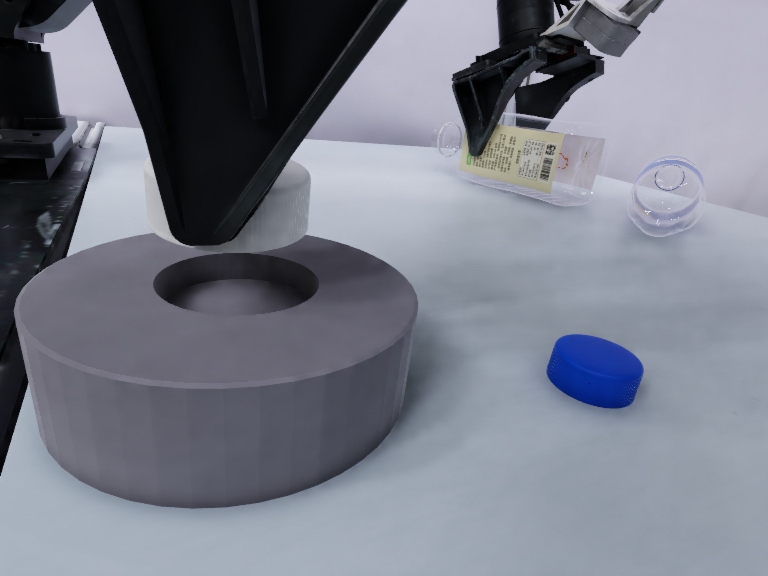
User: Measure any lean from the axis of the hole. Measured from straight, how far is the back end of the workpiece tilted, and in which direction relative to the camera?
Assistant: 6°, toward the camera

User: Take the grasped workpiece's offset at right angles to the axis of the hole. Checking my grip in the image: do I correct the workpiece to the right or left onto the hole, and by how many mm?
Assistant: Right, 2.2 mm

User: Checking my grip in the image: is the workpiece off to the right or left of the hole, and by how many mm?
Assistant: Left, 2.2 mm

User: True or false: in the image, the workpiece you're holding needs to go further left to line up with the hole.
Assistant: False
